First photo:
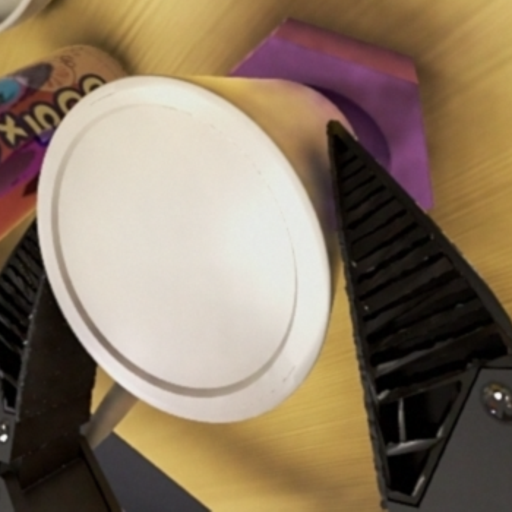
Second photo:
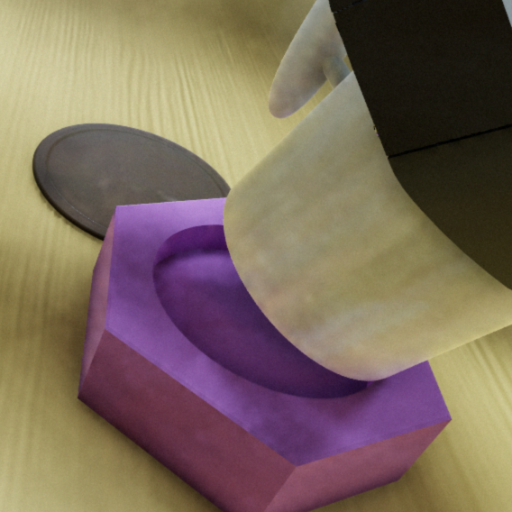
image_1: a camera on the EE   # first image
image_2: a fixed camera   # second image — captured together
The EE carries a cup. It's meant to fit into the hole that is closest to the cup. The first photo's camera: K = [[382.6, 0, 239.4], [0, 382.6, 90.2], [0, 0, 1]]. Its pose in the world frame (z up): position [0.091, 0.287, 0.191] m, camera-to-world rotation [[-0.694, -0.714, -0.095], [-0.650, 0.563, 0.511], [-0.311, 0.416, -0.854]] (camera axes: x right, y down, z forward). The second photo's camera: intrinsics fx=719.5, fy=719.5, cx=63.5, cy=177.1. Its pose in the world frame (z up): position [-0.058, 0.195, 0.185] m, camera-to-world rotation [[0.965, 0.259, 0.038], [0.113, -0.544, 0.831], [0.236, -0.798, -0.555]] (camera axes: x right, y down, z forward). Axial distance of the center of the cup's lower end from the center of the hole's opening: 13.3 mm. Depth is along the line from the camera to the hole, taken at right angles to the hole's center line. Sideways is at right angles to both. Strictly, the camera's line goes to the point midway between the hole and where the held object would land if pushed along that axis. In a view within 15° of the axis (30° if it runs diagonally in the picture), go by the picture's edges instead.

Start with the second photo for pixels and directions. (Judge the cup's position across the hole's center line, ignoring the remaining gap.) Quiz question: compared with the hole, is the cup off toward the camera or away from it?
Away from it
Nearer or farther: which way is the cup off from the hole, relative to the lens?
Farther
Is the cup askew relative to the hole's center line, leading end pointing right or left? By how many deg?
20 degrees left
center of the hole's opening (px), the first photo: [304, 157]
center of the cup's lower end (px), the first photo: [277, 161]
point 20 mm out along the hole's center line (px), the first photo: [297, 182]
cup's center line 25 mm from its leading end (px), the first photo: [258, 176]
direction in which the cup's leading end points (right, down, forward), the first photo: [0.41, -0.08, 0.91]
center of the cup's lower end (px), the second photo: [313, 273]
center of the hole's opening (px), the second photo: [267, 300]
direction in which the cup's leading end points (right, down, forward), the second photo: [-0.51, 0.58, 0.64]
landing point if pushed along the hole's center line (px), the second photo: [297, 301]
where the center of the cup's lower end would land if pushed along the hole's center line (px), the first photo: [283, 145]
